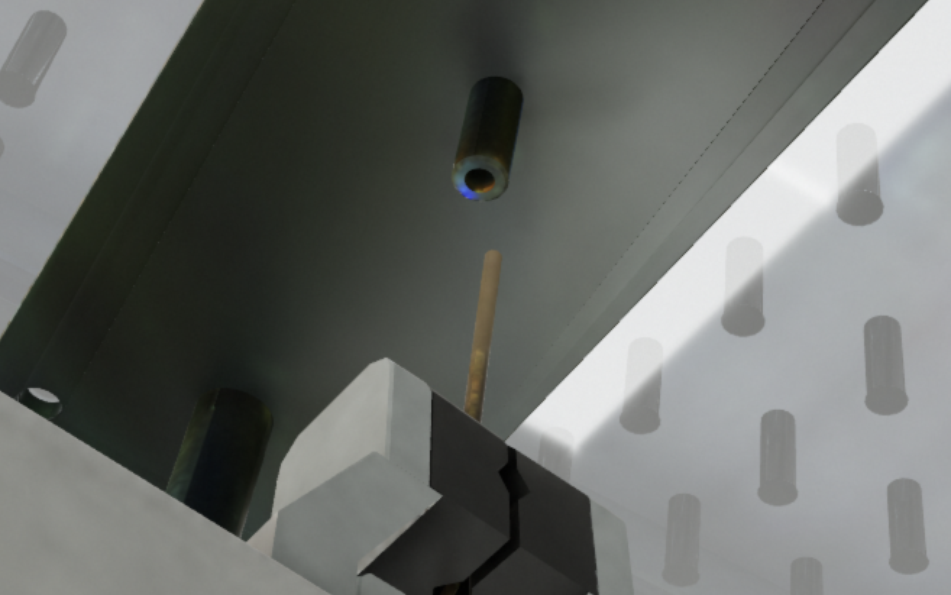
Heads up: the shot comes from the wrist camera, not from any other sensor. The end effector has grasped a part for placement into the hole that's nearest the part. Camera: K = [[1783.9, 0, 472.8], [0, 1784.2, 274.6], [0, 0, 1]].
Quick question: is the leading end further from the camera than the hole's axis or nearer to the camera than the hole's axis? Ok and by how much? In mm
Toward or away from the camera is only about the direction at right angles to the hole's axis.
2.0 mm further
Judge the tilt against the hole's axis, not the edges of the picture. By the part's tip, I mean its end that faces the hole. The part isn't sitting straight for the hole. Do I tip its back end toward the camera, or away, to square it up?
Away
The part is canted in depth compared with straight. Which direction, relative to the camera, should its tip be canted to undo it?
Toward the camera
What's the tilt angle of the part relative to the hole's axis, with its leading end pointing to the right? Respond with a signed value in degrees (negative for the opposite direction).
-2
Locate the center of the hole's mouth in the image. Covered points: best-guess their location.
(479, 180)
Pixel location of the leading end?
(493, 255)
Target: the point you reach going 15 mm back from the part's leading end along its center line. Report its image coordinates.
(482, 340)
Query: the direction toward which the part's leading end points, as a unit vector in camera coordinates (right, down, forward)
[0.09, -0.62, 0.78]
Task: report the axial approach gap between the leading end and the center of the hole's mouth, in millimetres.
10.3
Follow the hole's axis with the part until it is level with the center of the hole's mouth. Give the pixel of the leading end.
(504, 198)
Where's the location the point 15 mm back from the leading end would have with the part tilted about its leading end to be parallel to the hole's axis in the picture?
(476, 346)
